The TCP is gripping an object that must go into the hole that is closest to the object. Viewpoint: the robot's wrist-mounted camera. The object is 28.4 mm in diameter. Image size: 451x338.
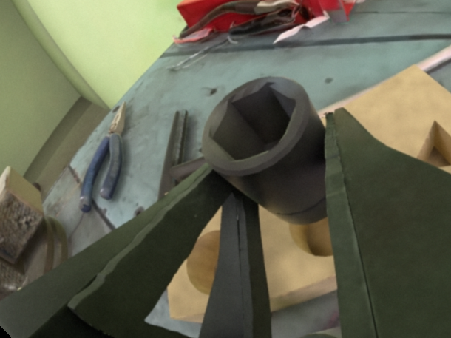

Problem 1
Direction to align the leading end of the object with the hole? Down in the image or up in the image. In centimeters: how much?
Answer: down, 0.18 cm

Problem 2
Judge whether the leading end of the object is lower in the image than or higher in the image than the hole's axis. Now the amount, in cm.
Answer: higher, 0.18 cm

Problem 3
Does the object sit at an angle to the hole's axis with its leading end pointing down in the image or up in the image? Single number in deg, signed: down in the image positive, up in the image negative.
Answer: -2

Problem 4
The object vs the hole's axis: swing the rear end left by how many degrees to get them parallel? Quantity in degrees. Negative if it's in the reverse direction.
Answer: 0

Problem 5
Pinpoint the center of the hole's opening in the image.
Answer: (326,218)

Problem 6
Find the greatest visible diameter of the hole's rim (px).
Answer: 81 px

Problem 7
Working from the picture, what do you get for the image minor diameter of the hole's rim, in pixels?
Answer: 71 px

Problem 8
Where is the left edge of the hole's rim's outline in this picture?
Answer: (288,224)

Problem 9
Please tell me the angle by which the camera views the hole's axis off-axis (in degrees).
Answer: 25°

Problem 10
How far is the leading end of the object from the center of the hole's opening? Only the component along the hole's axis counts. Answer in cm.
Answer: 2.95 cm

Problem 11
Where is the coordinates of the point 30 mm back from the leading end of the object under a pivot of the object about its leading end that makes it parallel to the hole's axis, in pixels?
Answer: (266,133)

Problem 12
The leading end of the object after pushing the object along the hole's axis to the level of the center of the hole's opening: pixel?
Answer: (330,213)

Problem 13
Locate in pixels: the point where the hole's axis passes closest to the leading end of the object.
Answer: (302,190)

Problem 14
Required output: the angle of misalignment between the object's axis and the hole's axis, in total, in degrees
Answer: 2°
